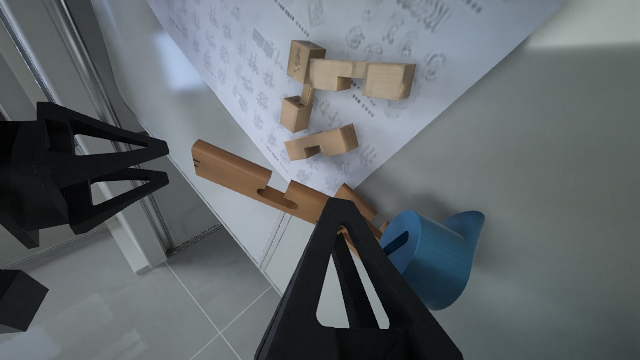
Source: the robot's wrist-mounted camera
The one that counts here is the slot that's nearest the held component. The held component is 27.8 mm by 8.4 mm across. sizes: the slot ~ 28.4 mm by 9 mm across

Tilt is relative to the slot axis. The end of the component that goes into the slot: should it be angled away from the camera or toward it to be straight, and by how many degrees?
Toward the camera, 4°
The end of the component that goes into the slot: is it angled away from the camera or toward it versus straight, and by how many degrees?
Away from the camera, 4°
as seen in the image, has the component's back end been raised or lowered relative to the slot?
it's been lowered.
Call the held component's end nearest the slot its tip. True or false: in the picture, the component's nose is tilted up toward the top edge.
True
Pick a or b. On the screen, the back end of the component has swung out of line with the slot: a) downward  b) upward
a
